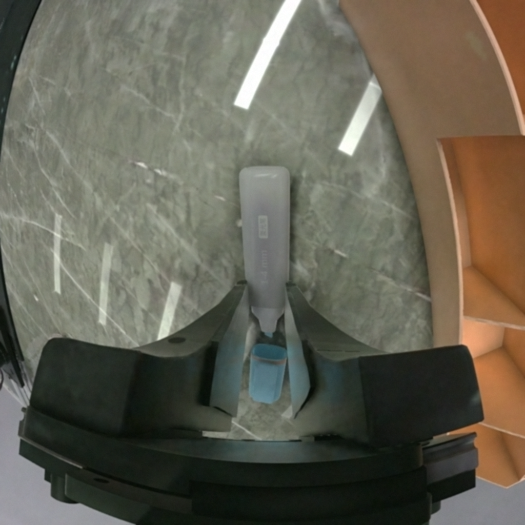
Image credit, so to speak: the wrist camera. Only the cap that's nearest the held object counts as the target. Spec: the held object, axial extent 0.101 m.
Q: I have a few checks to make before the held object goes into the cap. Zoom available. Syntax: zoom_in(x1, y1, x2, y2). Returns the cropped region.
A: zoom_in(220, 300, 320, 400)
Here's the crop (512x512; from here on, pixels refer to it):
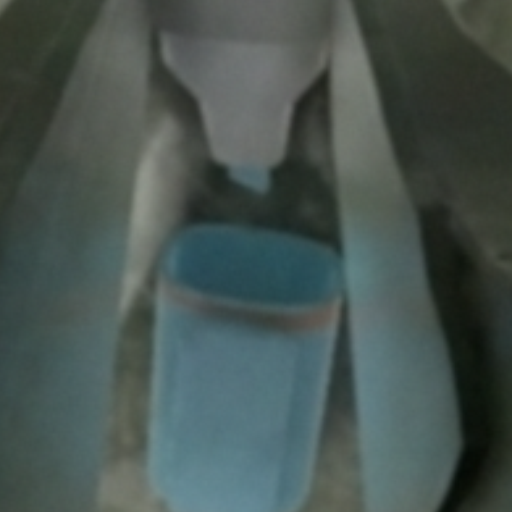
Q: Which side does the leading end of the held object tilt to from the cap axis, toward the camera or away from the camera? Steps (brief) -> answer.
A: If it were straight, the held object would be seen about 52° from end-on
It's seen about 47° from end-on
Its rear end leans 52 - 47 = 5° toward the camera, so its leading end points away from the camera
Answer: Away
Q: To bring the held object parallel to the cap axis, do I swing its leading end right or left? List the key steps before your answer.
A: Leading end at (256, 187)
20 mm back along its center line: (253, 59)
If it were straight, that would be at (269, 52)
The difference has a component of 15.1 px left
At about 8.74 px/mm, that's 15.1 / 8.74 = 1.7 mm
Its rear end leans asin(1.7 / 20) = 5° that way, so its leading end points right
Answer: Left
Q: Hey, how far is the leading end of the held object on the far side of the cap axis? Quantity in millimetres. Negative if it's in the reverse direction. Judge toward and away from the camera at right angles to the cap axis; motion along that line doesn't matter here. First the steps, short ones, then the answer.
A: Leading end at (256, 187), cap at (252, 267)
Gap along the axis ≈ 11.2 mm
Pushed straight in, it lands at (249, 254)
Its miss has a component of 12.0 px away from the camera
Scale that way ≈ 5.16 px/mm
Offset = 12.0 / 5.16 = 2.3 mm
Answer: 2.3
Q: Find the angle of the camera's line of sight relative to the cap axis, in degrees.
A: 48
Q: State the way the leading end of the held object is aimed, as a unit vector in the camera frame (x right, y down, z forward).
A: [0.03, 0.89, 0.46]
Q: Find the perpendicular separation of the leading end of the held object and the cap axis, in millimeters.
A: 2.4
